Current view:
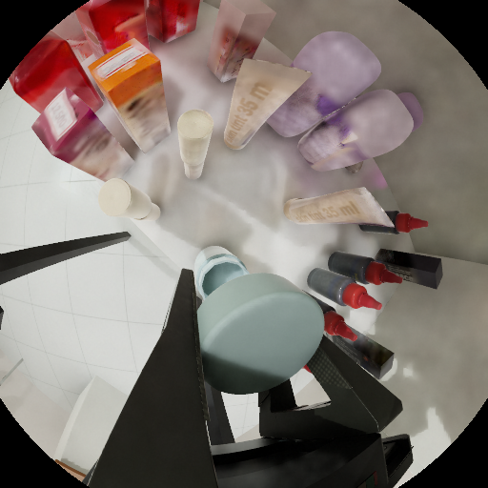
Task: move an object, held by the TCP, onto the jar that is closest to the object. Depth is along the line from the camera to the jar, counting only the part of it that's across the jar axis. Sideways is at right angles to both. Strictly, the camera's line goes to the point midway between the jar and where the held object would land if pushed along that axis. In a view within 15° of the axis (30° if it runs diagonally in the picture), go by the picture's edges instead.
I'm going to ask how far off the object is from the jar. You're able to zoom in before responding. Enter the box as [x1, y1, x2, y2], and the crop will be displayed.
[150, 180, 390, 420]
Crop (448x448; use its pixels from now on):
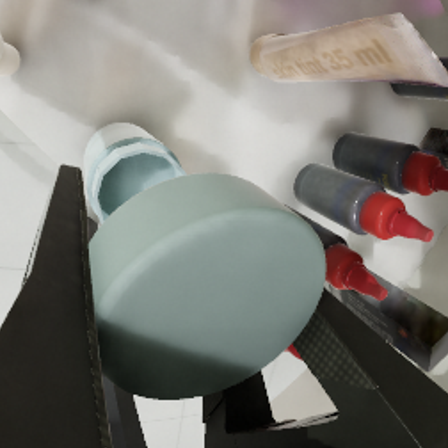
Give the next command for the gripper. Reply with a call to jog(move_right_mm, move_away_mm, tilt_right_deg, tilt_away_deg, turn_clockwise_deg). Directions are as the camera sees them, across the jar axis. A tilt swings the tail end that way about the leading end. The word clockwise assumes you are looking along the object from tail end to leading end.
jog(-0.1, 7.5, -1, -9, 0)
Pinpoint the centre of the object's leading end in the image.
(188, 271)
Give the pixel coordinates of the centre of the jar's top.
(142, 197)
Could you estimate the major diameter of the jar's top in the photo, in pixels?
97
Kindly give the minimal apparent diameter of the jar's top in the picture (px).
90
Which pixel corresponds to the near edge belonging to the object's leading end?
(138, 188)
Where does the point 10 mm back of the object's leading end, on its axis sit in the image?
(209, 303)
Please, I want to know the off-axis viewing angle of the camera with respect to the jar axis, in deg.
20.6
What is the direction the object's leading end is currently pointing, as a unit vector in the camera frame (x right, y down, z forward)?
[-0.34, -0.24, 0.91]
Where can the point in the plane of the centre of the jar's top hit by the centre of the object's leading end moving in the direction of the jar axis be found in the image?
(133, 180)
